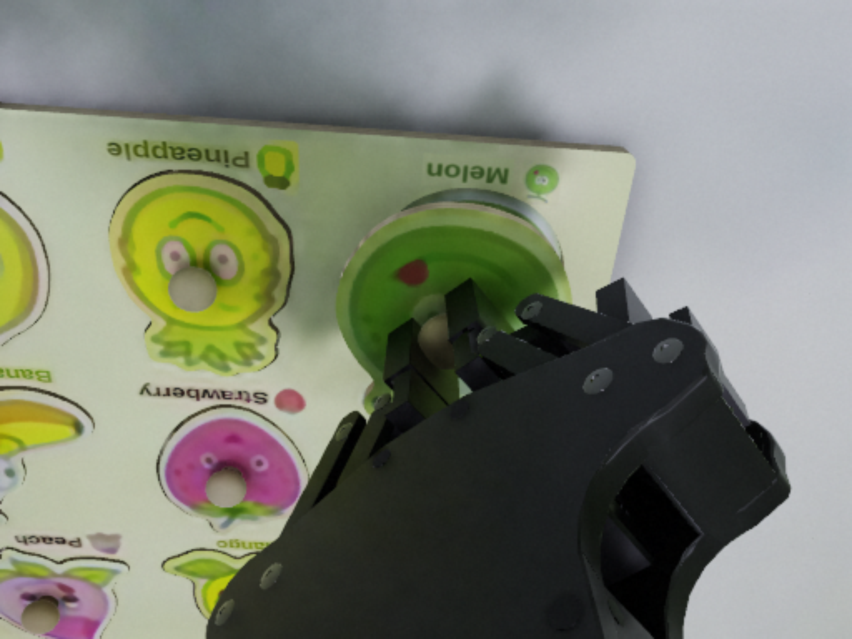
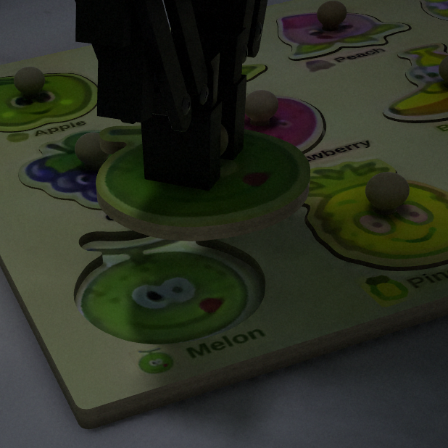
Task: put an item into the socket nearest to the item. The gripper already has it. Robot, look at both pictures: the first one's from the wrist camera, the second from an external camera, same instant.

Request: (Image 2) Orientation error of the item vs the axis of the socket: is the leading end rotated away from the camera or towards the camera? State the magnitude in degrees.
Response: Towards, 1 degree
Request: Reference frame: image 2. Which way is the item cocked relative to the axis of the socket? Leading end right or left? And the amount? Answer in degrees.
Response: 0 degrees
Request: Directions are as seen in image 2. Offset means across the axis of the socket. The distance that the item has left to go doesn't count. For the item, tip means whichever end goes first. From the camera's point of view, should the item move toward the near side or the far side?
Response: Toward the far side.
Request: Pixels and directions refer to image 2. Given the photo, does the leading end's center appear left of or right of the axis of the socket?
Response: Right
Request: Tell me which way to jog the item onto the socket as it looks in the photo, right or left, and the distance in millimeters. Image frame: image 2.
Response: Left, 8.9 millimeters
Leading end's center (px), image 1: [453, 329]
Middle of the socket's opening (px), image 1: [466, 296]
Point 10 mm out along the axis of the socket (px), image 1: [468, 312]
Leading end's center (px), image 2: [189, 175]
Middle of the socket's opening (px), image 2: [159, 273]
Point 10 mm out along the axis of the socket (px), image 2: [158, 245]
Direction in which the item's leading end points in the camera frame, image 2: [0.08, 0.76, 0.64]
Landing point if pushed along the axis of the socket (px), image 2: [190, 283]
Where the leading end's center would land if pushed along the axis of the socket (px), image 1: [448, 269]
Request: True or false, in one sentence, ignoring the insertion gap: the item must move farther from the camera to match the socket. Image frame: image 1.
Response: True, it must move farther from the camera.
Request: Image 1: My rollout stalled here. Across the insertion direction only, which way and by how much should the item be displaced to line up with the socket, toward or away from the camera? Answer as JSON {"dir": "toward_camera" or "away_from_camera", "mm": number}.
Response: {"dir": "away_from_camera", "mm": 9.4}
